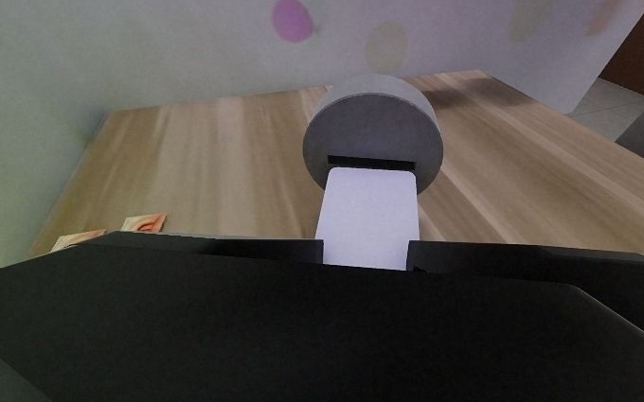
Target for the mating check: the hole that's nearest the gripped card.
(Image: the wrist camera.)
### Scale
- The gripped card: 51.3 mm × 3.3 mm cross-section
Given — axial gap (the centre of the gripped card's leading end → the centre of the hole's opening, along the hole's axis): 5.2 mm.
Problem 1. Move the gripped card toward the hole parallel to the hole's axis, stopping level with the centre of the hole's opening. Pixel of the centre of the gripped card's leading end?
(372, 165)
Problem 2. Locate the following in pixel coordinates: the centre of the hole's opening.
(371, 162)
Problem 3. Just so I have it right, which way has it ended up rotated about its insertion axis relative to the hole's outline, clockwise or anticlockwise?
Anticlockwise
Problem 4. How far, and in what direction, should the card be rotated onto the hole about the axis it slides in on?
2 degrees clockwise
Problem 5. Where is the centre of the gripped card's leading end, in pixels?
(372, 171)
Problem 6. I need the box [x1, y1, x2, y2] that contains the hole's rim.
[327, 155, 416, 170]
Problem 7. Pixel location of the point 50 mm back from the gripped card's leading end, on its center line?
(366, 246)
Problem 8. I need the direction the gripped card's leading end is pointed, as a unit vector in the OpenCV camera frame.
[0.08, -0.81, 0.58]
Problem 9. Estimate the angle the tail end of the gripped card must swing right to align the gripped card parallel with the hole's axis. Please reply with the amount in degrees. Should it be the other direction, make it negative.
0
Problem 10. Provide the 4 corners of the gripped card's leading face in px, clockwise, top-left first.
(332, 166), (412, 171), (411, 175), (333, 170)
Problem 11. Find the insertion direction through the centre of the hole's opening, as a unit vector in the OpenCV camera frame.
[0.07, -0.74, 0.67]
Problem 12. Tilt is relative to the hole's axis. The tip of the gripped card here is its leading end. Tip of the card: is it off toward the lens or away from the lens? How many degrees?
Toward the lens, 7°
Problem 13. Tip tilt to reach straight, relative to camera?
7° away from the camera.
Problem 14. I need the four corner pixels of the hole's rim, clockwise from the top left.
(327, 155), (416, 161), (414, 170), (328, 163)
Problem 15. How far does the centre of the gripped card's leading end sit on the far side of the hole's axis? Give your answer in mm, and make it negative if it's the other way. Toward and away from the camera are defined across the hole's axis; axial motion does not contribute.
2.2
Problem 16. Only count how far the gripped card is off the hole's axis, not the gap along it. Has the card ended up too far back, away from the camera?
Yes
